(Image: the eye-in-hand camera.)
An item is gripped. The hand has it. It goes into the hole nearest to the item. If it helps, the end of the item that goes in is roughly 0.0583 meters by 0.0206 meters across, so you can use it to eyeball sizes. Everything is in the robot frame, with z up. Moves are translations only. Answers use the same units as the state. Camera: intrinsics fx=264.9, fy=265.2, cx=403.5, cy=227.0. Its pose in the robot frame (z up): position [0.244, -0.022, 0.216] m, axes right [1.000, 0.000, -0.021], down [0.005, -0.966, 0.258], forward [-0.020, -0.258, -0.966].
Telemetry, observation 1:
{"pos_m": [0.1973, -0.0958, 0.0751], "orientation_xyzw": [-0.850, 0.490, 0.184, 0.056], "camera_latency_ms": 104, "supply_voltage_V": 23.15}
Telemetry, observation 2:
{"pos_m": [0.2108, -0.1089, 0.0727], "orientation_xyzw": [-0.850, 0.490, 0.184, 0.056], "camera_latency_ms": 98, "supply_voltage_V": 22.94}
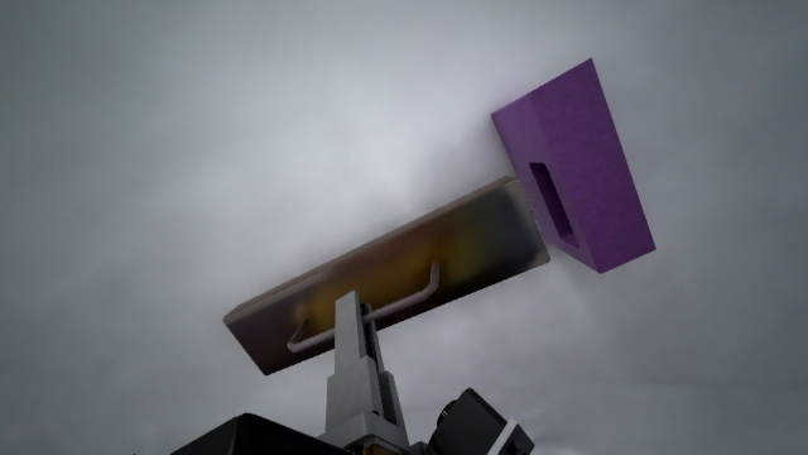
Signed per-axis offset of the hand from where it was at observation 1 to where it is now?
[0.0135, -0.0131, -0.0024]
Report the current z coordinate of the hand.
0.0727
